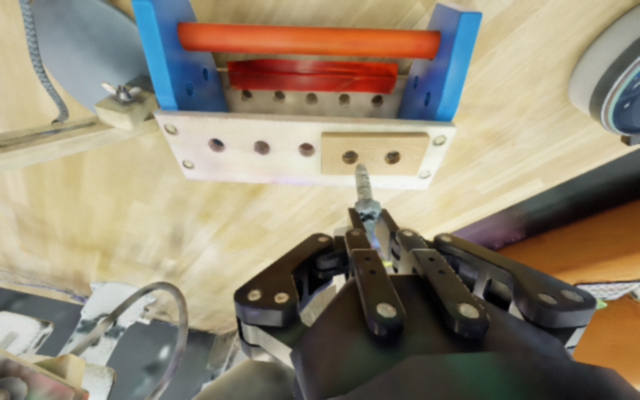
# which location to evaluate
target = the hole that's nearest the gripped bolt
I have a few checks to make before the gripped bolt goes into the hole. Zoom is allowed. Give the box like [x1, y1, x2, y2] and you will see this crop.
[310, 120, 410, 220]
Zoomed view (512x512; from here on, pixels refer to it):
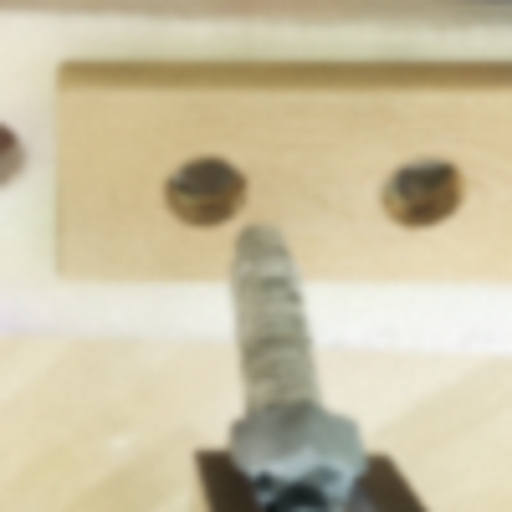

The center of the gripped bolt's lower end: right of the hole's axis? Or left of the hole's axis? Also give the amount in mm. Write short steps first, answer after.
Leading end at [259, 239], hole at [205, 193]
Gap along the axis ≈ 8.3 mm
Pushed straight in, it lands at [254, 209]
Its miss has a component of 47.1 px right
Scale that way ≈ 5.97 px/mm
Offset = 47.1 / 5.97 = 7.9 mm
So: 7.9 mm right

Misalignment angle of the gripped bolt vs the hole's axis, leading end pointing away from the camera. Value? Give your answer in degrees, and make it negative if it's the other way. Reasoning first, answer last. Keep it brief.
Leading end at [259, 239]
50 mm back along its center line: [295, 489]
If it were straight, that would be at [291, 466]
The difference has a component of 25.9 px farther from the camera
At about 4.68 px/mm, that's 25.9 / 4.68 = 5.5 mm
Its rear end leans asin(5.5 / 50) = 6° that way, so its leading end points closer to the camera
So: -6

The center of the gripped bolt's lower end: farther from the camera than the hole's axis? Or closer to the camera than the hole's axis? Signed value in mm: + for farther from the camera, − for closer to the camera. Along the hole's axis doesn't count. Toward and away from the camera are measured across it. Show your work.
Leading end at [259, 239], hole at [205, 193]
Gap along the axis ≈ 8.3 mm
Pushed straight in, it lands at [254, 209]
Its miss has a component of 22.2 px farther from the camera
Scale that way ≈ 4.79 px/mm
Offset = 22.2 / 4.79 = 4.6 mm
So: +4.6
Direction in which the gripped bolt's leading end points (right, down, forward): [0.01, -0.79, 0.61]
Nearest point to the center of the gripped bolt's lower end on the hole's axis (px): [208, 223]
